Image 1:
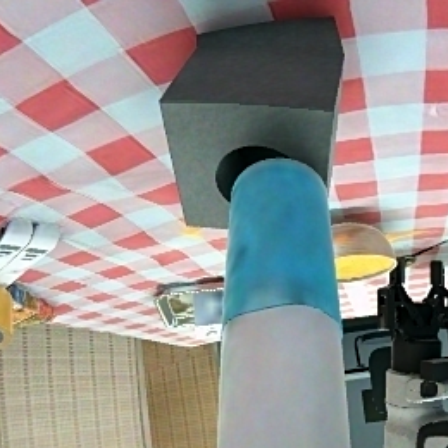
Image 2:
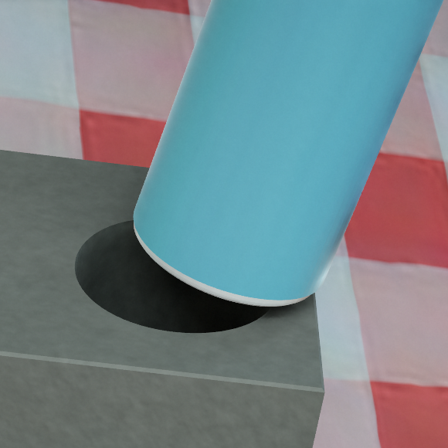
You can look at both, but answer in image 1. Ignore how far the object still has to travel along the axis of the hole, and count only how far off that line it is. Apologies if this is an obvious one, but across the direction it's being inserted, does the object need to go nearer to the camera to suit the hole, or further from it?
further
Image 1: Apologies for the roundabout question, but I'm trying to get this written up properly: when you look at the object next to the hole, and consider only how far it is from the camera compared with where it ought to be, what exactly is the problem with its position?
It's too close to the camera
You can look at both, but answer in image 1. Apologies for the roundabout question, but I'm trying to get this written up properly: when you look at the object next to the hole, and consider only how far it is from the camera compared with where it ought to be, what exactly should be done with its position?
Move it farther from the camera
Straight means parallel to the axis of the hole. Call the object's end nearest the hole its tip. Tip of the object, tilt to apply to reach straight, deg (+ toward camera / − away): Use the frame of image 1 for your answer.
5°
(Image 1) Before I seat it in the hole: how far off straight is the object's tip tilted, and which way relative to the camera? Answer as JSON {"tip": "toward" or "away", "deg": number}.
{"tip": "away", "deg": 5}
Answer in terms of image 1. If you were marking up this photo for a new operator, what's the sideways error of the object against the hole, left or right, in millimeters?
Right, 9.7 mm
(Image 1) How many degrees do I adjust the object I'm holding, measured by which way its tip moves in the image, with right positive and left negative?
9°
